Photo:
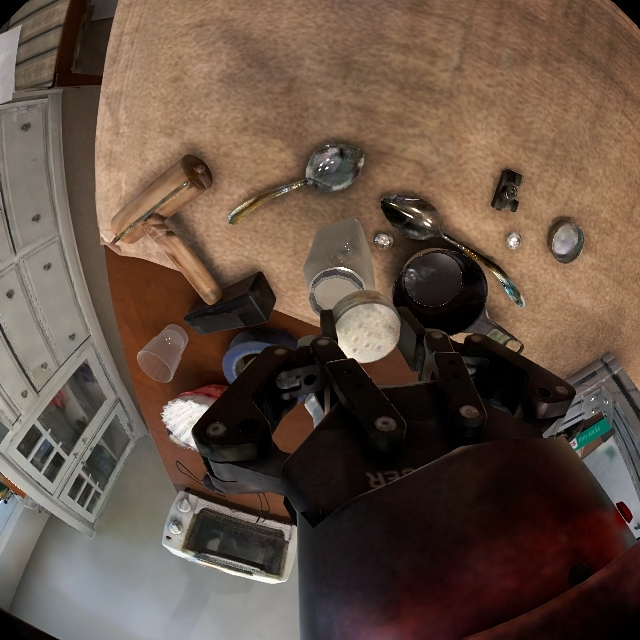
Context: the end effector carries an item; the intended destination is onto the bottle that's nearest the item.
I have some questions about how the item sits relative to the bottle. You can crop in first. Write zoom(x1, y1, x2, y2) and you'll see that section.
zoom(240, 210, 430, 400)
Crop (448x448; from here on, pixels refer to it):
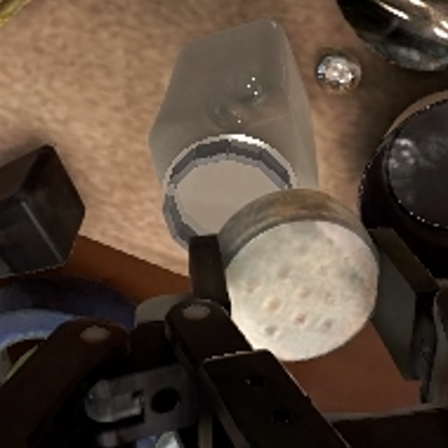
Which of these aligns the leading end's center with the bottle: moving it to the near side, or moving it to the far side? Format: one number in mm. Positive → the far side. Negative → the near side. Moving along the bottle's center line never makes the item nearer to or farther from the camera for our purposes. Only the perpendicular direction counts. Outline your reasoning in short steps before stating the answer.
Leading end at [289, 260], bottle at [228, 212]
Gap along the axis ≈ 14.6 mm
Pushed straight on, it lands at [289, 229]
Its miss has a component of 12.4 px to the far side
Scale that way ≈ 3.2 px/mm
Offset = 12.4 / 3.2 = 3.9 mm
Answer: -3.9
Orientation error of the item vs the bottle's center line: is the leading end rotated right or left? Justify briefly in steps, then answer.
Leading end at [289, 260]
10 mm back along its center line: [296, 281]
If it were straight, that would be at [289, 284]
The difference has a component of 7.4 px right
At about 4.17 px/mm, that's 7.4 / 4.17 = 1.8 mm
Its back end leans asin(1.8 / 10) = 10° that way, so its leading end points left
Answer: Left
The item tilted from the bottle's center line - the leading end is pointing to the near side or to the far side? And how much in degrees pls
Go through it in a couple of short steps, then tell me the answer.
Leading end at [289, 260]
10 mm back along its center line: [296, 281]
If it were straight, that would be at [289, 284]
The difference has a component of 2.7 px to the near side
At about 3.38 px/mm, that's 2.7 / 3.38 = 0.8 mm
Its back end leans asin(0.8 / 10) = 5° that way, so its leading end points to the far side
Answer: Far side, 5°
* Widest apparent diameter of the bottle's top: 132 px
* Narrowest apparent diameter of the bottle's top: 112 px
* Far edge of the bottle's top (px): [226, 267]
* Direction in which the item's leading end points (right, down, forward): [-0.06, -0.50, 0.86]
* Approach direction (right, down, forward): [0.12, -0.57, 0.82]
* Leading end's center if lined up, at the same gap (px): [224, 242]
